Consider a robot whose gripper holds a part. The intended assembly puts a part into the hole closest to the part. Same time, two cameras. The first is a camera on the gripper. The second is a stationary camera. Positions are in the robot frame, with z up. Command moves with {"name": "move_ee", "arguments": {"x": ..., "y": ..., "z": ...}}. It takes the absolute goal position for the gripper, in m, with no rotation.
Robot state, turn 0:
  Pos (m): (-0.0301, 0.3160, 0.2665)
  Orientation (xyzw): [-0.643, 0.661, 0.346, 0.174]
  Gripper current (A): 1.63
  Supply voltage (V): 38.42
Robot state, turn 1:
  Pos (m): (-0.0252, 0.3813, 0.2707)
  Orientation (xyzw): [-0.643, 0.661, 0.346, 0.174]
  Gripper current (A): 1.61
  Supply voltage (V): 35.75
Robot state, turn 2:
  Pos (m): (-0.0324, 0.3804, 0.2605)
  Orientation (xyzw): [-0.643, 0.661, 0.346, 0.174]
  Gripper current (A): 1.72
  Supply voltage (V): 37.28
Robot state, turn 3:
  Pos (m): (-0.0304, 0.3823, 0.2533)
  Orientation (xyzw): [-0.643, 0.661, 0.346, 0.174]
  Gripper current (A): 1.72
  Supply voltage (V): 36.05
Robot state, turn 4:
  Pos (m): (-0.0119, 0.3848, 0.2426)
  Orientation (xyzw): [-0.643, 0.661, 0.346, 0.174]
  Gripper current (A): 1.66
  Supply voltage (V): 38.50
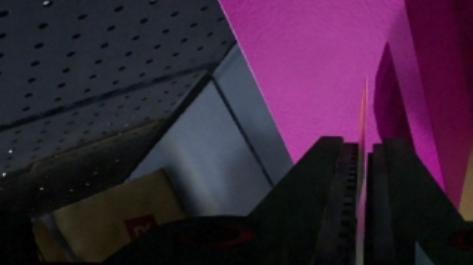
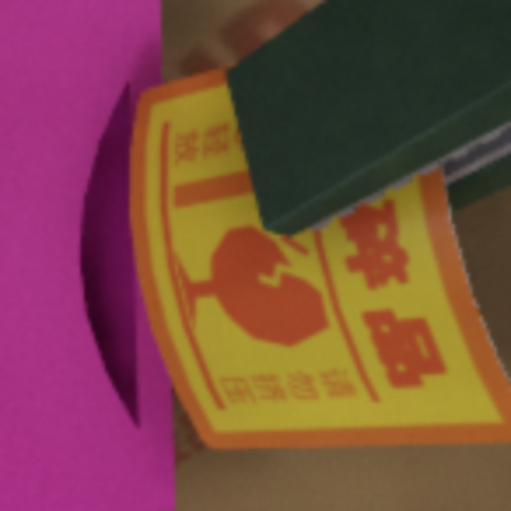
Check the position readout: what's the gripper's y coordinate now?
0.3848
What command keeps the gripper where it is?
{"name": "move_ee", "arguments": {"x": -0.0119, "y": 0.3848, "z": 0.2426}}
